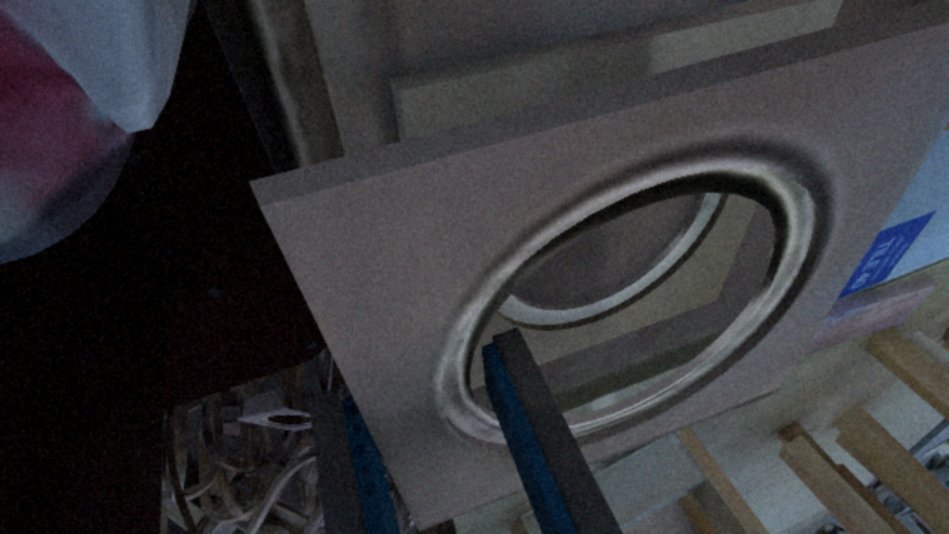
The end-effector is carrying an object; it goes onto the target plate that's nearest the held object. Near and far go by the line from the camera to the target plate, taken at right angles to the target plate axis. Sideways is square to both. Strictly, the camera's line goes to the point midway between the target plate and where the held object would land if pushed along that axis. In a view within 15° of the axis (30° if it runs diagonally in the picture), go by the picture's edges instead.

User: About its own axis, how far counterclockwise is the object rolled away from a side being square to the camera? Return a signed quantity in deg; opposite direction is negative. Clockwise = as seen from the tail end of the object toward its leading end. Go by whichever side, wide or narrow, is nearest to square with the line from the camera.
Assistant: -26
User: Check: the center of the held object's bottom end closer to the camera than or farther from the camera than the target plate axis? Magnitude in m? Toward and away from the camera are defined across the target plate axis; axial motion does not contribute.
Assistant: 0.0287 m closer
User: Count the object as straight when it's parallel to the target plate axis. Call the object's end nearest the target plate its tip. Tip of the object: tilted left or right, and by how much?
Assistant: Right by 2°
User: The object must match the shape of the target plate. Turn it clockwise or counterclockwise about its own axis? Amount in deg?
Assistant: 3 degrees clockwise
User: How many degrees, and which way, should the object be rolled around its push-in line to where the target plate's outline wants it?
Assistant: 3° clockwise.
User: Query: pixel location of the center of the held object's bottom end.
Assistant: (623, 324)
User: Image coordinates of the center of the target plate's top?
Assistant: (611, 231)
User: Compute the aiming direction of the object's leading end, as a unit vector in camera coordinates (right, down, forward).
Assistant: [-0.32, -0.67, 0.67]
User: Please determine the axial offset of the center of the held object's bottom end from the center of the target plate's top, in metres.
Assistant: 0.0447
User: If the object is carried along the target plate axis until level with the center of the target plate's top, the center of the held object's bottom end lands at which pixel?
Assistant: (538, 212)
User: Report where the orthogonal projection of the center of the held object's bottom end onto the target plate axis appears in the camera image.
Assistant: (701, 332)
